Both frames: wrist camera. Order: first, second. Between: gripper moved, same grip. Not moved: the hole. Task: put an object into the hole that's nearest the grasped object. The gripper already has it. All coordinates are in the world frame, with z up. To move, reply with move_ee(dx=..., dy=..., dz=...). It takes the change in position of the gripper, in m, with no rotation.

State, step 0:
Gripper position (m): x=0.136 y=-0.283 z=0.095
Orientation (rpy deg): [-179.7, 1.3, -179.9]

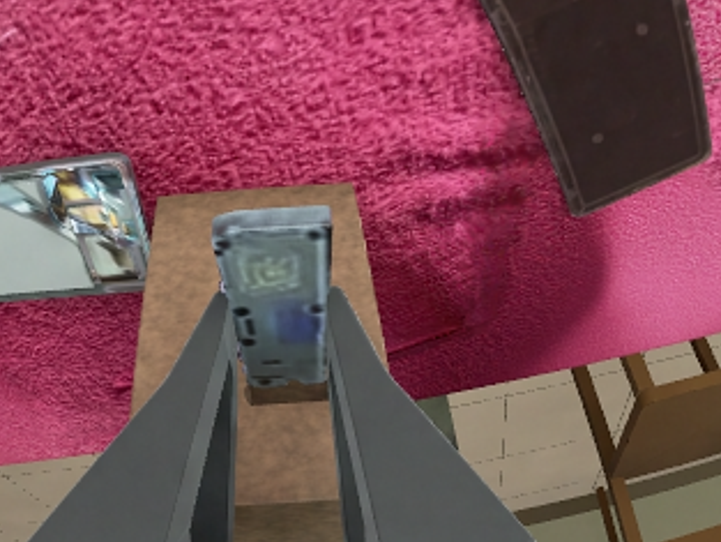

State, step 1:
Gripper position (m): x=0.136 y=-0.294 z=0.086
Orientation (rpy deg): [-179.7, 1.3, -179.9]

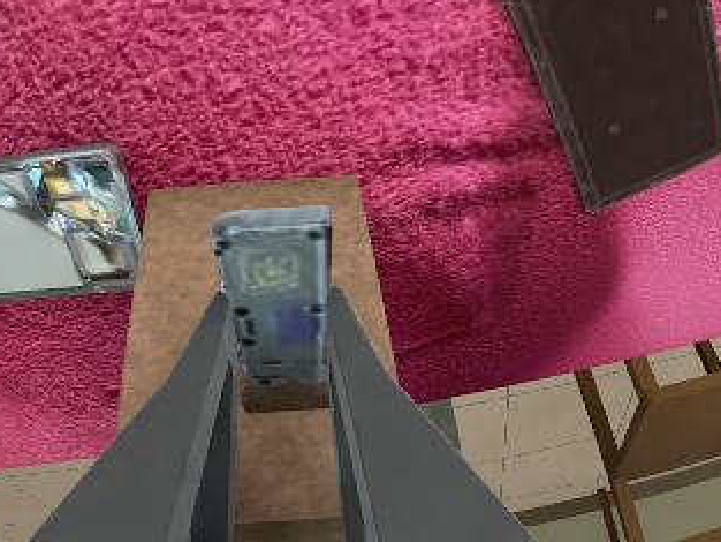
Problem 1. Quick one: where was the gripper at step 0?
x=0.136 y=-0.283 z=0.095
